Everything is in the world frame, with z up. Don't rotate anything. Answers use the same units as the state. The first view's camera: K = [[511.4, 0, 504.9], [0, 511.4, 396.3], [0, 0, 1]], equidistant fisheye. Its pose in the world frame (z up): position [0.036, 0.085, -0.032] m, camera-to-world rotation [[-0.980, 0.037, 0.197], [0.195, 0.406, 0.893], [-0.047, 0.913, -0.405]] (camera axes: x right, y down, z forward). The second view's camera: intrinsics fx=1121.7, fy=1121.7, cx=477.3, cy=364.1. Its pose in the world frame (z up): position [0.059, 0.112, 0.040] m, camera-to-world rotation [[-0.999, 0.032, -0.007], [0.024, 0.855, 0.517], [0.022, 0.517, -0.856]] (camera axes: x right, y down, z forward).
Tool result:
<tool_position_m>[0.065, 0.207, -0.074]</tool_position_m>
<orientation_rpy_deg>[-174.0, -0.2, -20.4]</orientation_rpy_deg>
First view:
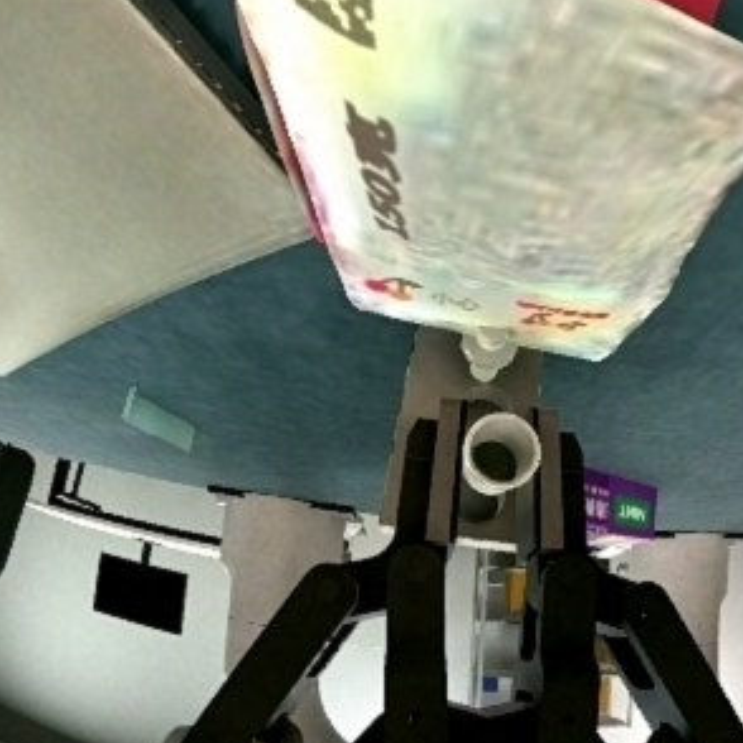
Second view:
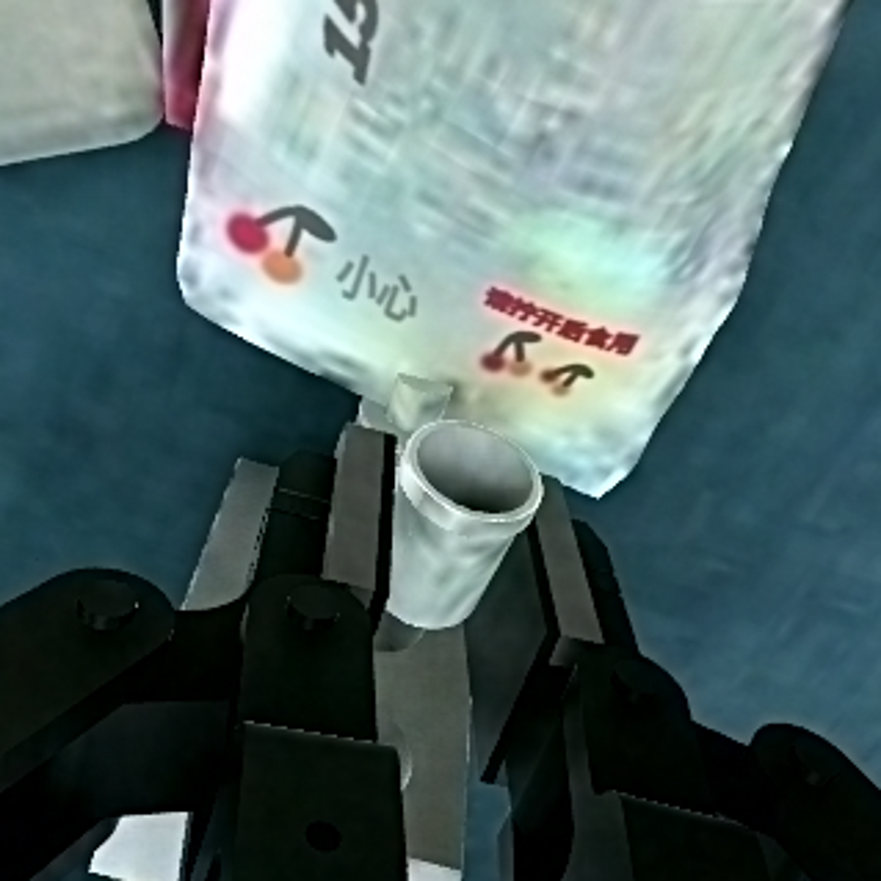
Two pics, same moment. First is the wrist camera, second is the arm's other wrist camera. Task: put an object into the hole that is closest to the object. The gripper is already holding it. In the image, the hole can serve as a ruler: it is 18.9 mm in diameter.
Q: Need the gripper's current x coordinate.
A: 0.065 m

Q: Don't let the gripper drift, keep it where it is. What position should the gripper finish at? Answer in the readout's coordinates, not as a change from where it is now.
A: [0.065, 0.207, -0.074]

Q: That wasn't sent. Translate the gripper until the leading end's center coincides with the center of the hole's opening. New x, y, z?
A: [0.077, 0.237, -0.074]
